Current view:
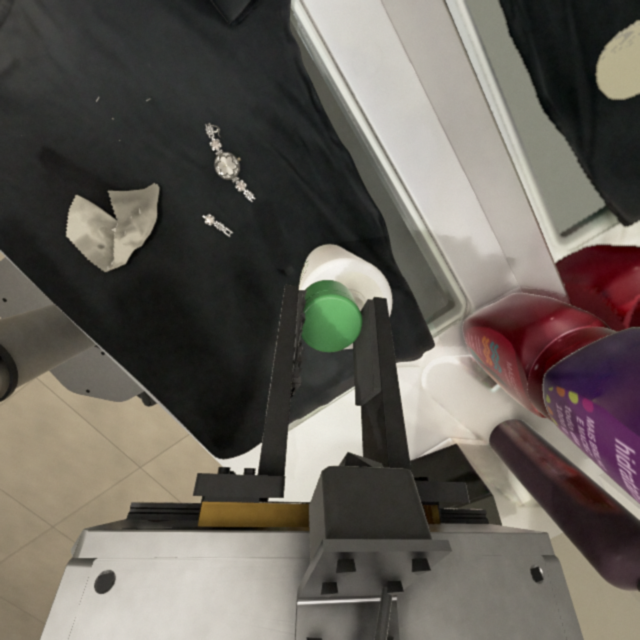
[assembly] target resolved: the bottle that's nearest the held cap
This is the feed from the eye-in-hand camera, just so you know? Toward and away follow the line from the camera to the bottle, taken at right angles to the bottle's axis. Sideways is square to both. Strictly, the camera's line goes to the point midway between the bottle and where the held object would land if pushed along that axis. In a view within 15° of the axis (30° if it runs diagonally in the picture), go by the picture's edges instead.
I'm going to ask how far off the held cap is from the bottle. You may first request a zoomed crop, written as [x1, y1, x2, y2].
[270, 200, 430, 360]
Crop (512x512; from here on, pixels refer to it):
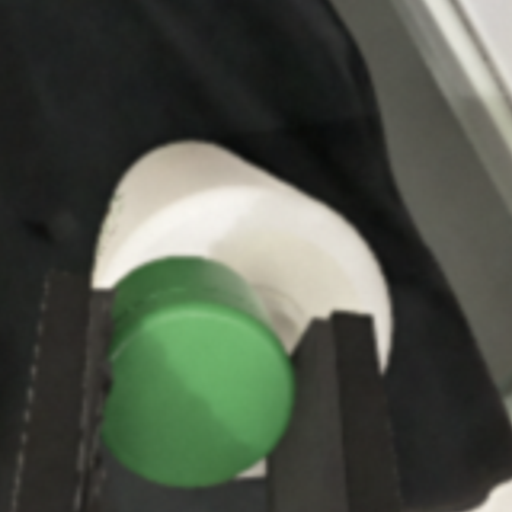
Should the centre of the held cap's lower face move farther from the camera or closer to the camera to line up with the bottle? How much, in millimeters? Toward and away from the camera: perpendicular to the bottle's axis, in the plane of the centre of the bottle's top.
Farther, 14.5 mm
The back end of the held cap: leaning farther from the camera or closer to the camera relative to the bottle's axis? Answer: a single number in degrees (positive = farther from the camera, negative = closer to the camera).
+8
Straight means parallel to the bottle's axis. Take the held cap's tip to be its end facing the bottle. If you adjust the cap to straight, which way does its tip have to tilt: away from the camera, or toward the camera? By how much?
Away from the camera, 8 degrees
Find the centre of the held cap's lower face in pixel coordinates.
(179, 340)
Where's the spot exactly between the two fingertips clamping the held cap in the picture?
(194, 347)
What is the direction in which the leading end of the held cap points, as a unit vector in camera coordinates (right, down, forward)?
[-0.07, -0.42, 0.90]
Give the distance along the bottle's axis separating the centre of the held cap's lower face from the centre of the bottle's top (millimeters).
16.8 mm
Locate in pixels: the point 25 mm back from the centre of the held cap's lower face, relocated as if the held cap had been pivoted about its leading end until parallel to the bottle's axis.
(191, 379)
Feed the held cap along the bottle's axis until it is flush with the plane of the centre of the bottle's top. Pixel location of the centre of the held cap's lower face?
(173, 319)
